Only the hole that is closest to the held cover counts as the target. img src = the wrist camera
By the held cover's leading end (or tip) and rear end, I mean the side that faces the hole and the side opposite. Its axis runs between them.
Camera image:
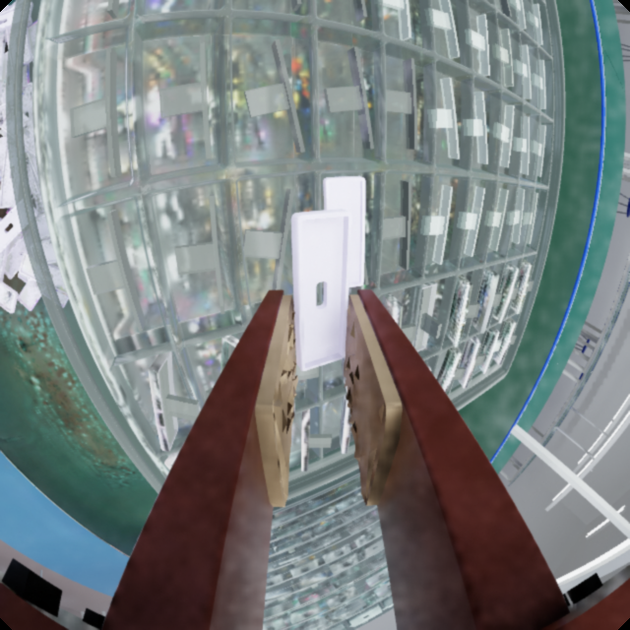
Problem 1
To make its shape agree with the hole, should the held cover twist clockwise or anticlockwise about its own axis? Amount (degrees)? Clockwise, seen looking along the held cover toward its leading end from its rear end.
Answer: 1 degree anticlockwise

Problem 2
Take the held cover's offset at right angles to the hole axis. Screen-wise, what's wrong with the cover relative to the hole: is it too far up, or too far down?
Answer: It's too far down on the screen.

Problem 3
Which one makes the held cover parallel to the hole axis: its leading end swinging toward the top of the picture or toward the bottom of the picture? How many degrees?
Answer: 0 degrees
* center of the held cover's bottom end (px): (318, 292)
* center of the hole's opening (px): (281, 248)
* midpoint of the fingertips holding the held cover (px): (320, 337)
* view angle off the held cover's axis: 37 degrees
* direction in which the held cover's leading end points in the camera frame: [-0.45, -0.44, 0.78]
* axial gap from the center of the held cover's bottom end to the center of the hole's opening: 22.1 mm
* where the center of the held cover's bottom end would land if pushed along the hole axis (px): (281, 262)
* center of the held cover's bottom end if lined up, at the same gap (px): (319, 275)
